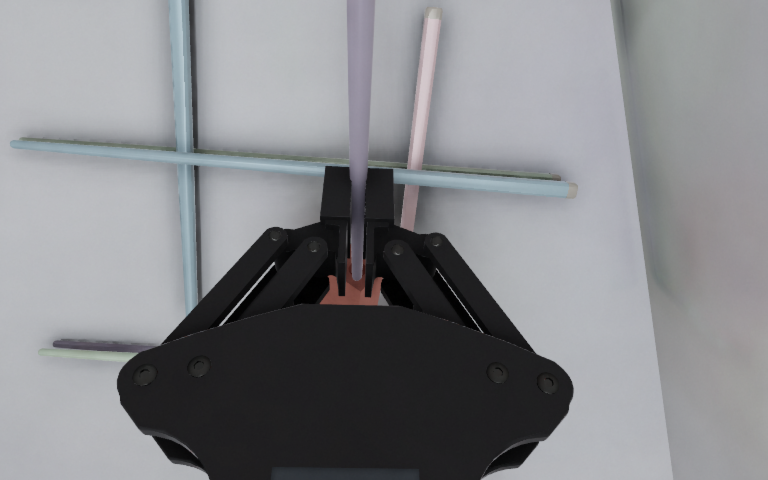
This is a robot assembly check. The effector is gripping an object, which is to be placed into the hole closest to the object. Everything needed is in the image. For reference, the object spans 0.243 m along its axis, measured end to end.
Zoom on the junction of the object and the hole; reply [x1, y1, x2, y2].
[290, 230, 390, 330]
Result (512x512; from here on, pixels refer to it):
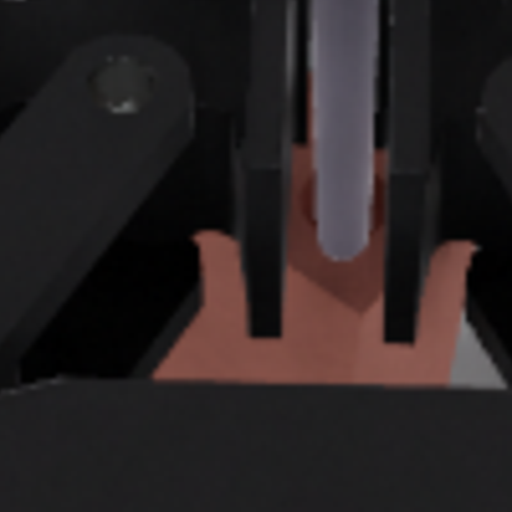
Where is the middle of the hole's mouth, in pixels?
(345, 201)
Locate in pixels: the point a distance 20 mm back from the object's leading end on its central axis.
(345, 67)
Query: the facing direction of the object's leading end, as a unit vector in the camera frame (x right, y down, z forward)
[-0.05, 0.63, 0.78]
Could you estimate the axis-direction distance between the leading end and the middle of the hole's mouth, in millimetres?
2.1 mm
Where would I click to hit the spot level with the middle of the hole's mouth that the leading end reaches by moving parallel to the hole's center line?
(340, 263)
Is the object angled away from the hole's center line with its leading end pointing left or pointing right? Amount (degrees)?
Right, 3.6 degrees
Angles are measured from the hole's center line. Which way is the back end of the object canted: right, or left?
It's canted left.
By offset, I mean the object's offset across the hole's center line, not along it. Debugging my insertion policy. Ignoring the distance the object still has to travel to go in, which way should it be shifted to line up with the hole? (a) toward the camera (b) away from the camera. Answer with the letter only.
b
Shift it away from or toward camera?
Away
